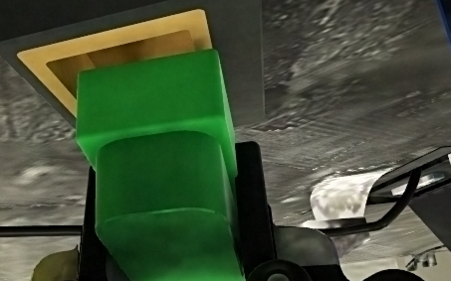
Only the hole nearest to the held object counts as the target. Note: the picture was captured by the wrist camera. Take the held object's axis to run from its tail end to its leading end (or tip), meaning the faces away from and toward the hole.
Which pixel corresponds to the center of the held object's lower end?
x=171, y=133
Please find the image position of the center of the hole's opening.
x=142, y=94
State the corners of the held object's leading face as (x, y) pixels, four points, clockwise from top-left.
x=76, y=71, x=216, y=47, x=244, y=181, x=139, y=194
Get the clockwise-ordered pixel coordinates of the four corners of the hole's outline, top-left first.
x=43, y=62, x=188, y=28, x=213, y=117, x=110, y=139
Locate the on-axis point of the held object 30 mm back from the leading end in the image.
x=178, y=242
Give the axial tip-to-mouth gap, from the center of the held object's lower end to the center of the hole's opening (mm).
11.1 mm
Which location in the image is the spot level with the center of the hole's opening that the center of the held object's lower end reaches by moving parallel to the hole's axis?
x=164, y=93
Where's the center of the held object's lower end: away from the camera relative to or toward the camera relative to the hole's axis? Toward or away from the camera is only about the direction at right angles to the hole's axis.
Away
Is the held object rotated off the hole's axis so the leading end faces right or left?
Right
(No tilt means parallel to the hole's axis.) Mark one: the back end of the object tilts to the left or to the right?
left
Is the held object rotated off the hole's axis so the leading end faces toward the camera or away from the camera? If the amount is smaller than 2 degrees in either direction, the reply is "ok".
Away
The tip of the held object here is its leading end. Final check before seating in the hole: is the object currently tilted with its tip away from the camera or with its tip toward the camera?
It is tilted with its tip 15.1° away from the camera.
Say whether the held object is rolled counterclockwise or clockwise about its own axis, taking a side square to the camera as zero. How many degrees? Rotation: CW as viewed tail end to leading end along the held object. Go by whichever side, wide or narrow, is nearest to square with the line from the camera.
Counterclockwise, 8.8 degrees
